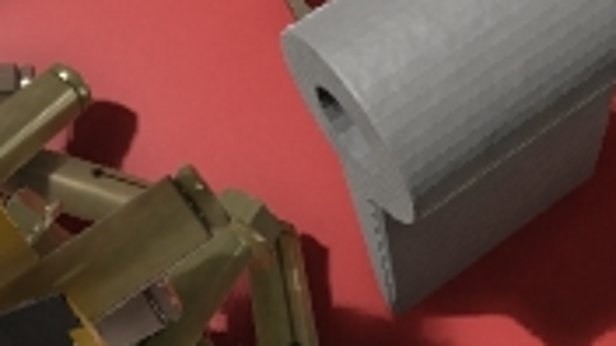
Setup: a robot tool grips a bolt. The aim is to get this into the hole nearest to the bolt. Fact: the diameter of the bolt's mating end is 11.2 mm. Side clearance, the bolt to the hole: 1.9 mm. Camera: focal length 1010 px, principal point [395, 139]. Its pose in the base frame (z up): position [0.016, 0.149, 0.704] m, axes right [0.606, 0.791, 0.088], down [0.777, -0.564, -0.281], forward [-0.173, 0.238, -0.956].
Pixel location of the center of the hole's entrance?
[345, 129]

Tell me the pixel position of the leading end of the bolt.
[211, 192]

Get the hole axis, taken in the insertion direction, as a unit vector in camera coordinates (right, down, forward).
[0.80, -0.55, 0.23]

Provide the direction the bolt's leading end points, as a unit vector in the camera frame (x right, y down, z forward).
[0.80, -0.57, 0.21]

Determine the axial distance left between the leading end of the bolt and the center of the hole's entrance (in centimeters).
2.0

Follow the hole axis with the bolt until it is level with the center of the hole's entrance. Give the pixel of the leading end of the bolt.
[329, 114]

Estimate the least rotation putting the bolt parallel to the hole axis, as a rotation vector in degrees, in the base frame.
[-2, 0, -1]

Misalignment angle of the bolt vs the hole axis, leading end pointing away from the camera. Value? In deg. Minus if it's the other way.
-1

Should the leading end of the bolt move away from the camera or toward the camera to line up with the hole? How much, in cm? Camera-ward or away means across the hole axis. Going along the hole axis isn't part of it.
Can't tell exactly from this view: probably between 0.6 cm toward and 0.5 cm away. I'd look again from closer, or from another side.

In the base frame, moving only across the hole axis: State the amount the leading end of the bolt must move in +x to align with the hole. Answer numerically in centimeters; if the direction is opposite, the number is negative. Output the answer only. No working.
0.4

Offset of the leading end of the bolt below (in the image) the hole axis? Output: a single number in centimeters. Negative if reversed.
-0.3

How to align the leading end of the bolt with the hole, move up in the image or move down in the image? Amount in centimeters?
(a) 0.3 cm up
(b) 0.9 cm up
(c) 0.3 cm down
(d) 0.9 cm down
c
